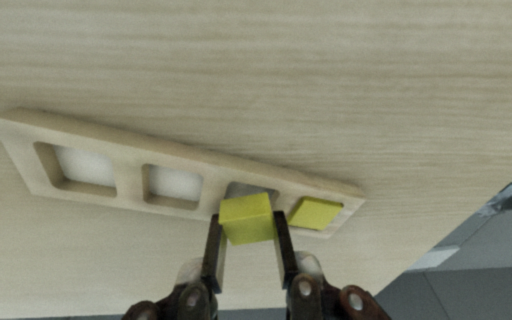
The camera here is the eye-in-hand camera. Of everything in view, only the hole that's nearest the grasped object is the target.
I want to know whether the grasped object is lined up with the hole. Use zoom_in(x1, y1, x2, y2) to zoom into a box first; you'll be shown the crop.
zoom_in(190, 130, 310, 250)
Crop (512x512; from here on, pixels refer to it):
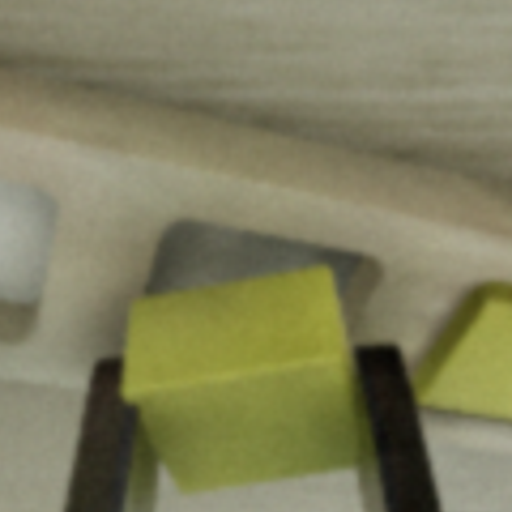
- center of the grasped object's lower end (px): (250, 338)
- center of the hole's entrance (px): (250, 314)
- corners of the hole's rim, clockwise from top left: (167, 214), (392, 260), (315, 395), (121, 364)
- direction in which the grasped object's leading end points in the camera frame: [-0.06, -0.63, 0.78]
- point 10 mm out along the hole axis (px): (250, 366)
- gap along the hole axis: 3.2 mm
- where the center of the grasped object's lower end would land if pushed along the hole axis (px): (250, 322)
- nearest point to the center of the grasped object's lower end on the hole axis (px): (250, 330)
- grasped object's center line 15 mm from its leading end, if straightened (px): (251, 421)

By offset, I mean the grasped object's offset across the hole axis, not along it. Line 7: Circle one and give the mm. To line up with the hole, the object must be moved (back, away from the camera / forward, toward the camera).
Forward, toward the camera, 1.9 mm

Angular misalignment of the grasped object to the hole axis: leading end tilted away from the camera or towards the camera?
towards

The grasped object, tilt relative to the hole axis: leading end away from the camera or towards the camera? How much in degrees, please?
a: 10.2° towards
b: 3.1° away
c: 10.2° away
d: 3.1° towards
d

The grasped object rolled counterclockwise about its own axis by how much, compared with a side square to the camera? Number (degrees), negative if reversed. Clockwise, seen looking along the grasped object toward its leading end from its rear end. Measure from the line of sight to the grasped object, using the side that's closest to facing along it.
+11.3

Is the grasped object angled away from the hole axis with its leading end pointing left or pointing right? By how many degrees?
left, 1.3°

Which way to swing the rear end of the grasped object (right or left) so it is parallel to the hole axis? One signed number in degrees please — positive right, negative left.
-1.3

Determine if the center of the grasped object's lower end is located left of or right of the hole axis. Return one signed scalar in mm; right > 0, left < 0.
0.0

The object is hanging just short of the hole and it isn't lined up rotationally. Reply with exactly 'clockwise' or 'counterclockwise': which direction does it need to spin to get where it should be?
clockwise
